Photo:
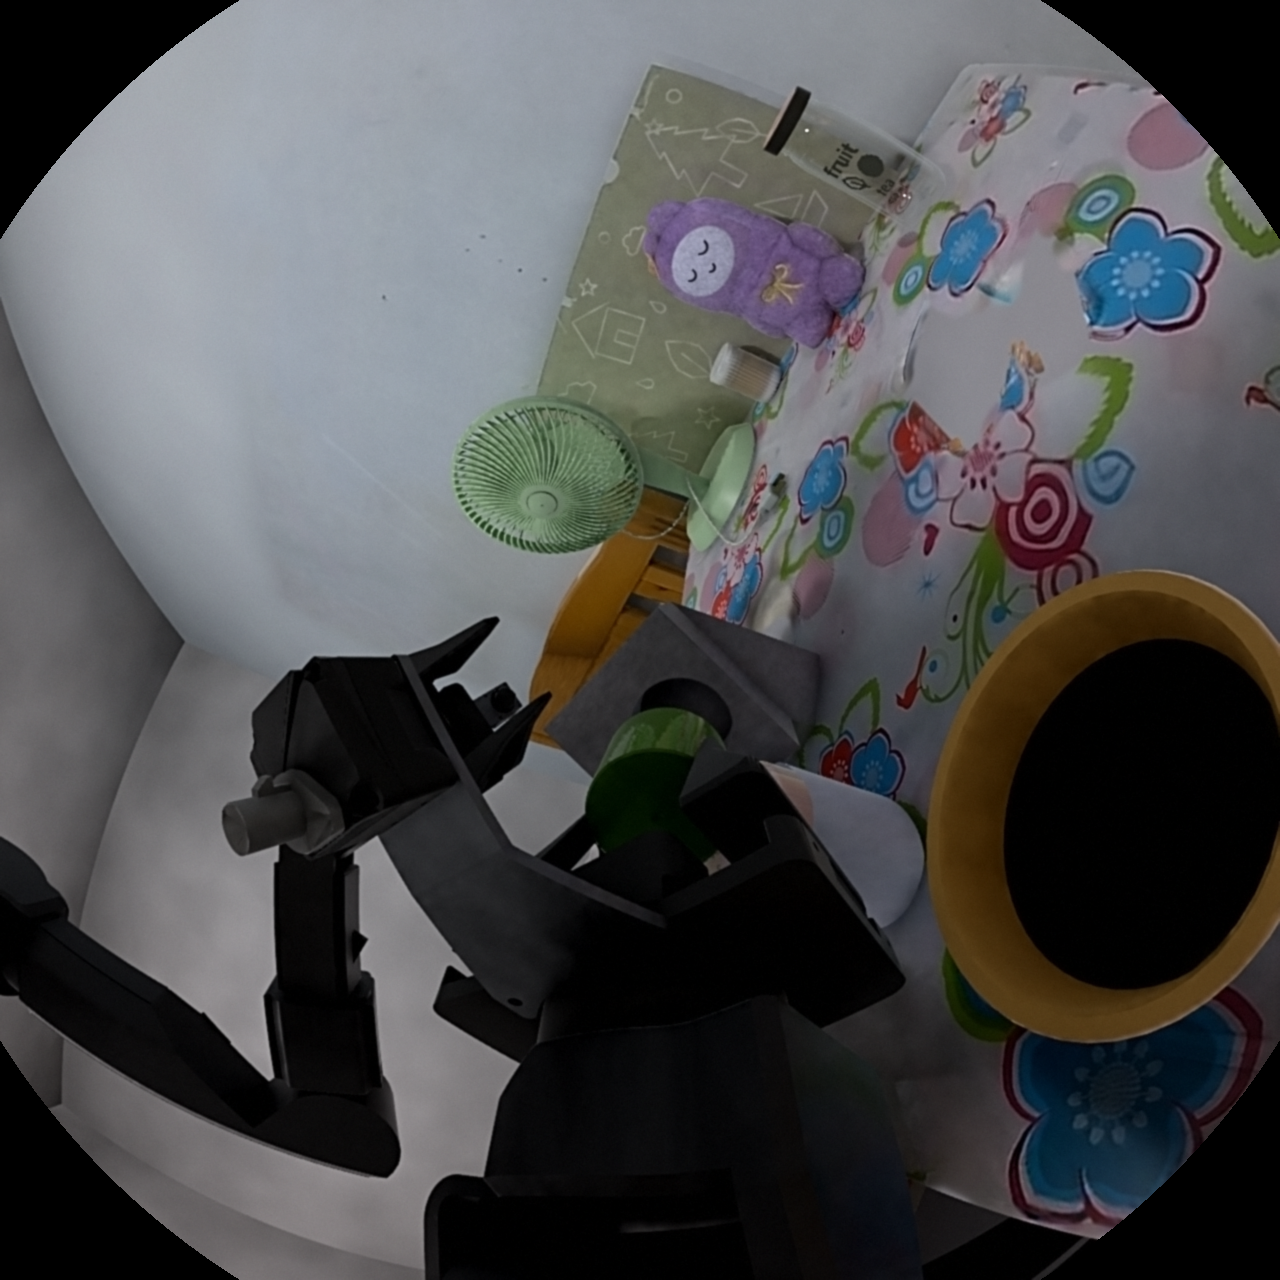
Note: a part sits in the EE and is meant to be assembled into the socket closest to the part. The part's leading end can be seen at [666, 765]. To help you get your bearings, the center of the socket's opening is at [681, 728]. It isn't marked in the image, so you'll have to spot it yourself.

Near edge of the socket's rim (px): [698, 681]
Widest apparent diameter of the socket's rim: 102 px
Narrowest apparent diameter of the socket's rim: 97 px
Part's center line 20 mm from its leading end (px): [663, 785]
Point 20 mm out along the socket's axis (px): [676, 740]
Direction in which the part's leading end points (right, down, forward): [0.12, -0.17, 0.98]
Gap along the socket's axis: 47 mm
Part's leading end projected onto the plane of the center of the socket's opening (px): [679, 732]
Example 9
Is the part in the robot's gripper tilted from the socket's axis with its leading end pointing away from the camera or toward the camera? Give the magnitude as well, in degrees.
1° toward
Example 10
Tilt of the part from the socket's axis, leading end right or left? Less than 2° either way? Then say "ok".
Left
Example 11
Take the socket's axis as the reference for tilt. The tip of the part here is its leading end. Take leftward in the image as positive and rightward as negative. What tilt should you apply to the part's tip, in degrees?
-4°
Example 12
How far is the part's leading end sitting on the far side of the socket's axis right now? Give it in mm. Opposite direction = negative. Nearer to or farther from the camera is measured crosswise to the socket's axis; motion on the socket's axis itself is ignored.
2
